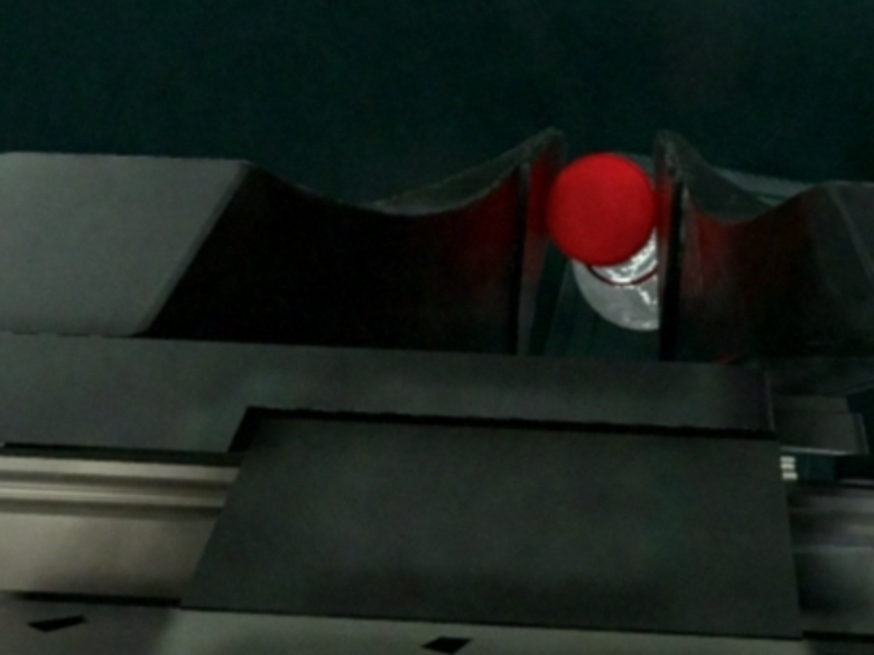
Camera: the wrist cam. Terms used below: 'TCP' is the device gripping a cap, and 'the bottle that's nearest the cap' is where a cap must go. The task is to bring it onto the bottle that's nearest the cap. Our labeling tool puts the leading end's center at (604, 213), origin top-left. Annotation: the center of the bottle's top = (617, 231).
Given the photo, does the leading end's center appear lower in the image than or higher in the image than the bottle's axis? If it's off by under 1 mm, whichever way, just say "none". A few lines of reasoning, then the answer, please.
Leading end at (604, 213), bottle at (617, 231)
Gap along the axis ≈ 3.2 mm
Pushed straight on, it lands at (606, 215)
Its miss has a component of 16.0 px toward the top of the picture
Scale that way ≈ 3.26 px/mm
Offset = 16.0 / 3.26 = 4.9 mm
Final answer: higher
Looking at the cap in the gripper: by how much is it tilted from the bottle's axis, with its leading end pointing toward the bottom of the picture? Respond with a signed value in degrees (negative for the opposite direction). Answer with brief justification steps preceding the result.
Leading end at (604, 213)
10 mm back along its center line: (601, 209)
If it were straight, that would be at (598, 206)
The difference has a component of 2.3 px toward the bottom of the picture
At about 3.51 px/mm, that's 2.3 / 3.51 = 0.7 mm
Its tail end leans asin(0.7 / 10) = 4° that way, so its leading end points toward the top of the picture
Final answer: -4
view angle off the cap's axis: 8 degrees
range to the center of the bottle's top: 13.8 cm
